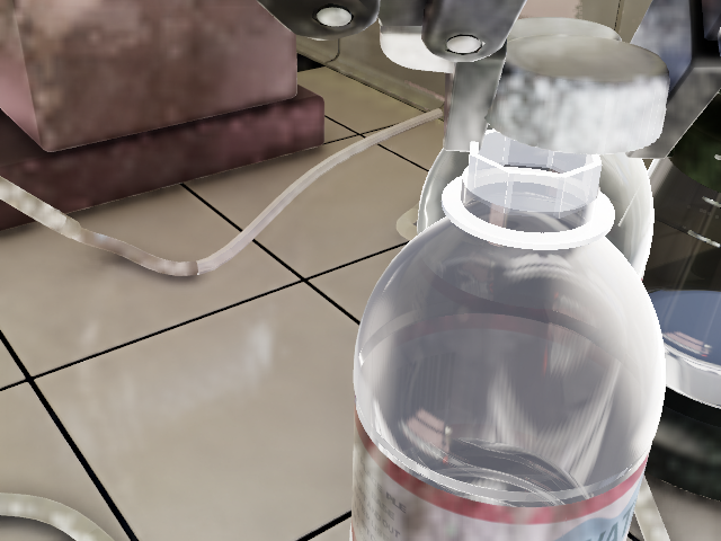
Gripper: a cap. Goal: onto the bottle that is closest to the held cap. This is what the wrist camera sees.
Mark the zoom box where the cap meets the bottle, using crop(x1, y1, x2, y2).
crop(391, 0, 721, 330)
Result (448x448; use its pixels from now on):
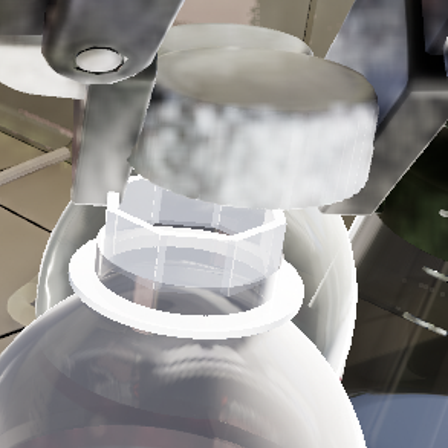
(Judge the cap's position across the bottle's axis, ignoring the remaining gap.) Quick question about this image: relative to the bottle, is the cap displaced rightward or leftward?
It's displaced rightward.
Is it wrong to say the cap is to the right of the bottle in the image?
No
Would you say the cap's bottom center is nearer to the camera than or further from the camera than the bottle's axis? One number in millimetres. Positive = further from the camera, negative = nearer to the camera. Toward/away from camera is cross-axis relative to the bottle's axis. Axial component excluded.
-2.8
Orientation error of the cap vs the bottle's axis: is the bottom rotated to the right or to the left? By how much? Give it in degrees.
right, 0.1°
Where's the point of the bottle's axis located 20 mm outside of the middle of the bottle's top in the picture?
(215, 52)
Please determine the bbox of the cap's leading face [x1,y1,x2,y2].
[126, 125, 366, 211]
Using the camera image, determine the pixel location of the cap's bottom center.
(243, 164)
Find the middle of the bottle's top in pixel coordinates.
(194, 201)
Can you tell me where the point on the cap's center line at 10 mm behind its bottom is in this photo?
(256, 87)
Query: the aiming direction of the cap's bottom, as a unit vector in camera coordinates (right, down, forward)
[-0.02, 0.86, 0.51]
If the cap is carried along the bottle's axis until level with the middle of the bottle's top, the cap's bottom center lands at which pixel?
(235, 214)
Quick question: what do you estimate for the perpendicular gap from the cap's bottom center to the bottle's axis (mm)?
6.2 mm
